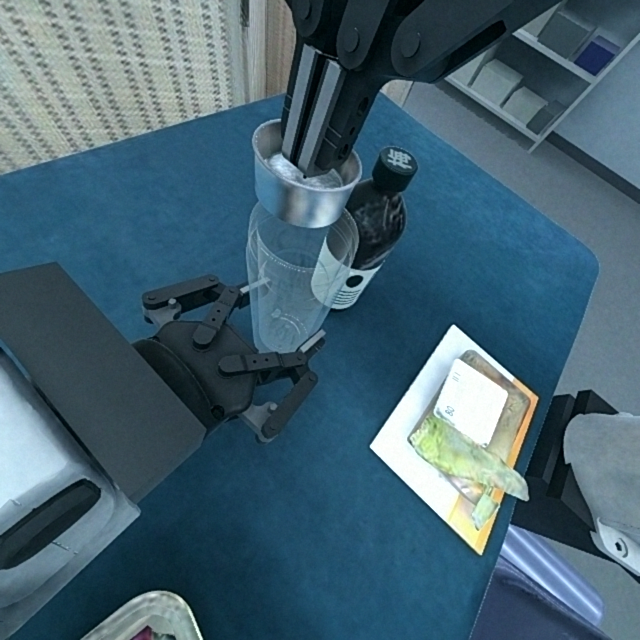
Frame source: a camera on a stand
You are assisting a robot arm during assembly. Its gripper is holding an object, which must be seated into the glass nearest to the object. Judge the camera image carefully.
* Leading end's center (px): (301, 194)
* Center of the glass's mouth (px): (306, 226)
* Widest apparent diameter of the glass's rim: 98 px
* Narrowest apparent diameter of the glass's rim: 72 px
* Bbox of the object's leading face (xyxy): [254, 165, 343, 227]
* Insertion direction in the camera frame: [-0.21, 0.40, 0.89]
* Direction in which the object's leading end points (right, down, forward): [-0.26, 0.44, 0.86]
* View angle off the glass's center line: 45 degrees
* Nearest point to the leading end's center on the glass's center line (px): (310, 210)
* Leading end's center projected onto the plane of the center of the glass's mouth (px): (298, 211)

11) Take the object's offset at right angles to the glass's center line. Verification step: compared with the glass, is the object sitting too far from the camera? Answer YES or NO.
YES

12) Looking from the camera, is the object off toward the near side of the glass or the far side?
Far side

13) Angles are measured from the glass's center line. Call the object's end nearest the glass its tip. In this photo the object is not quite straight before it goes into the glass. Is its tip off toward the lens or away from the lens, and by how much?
Toward the lens, 3°

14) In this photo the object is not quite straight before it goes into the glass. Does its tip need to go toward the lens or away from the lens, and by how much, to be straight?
Away from the lens, 3°
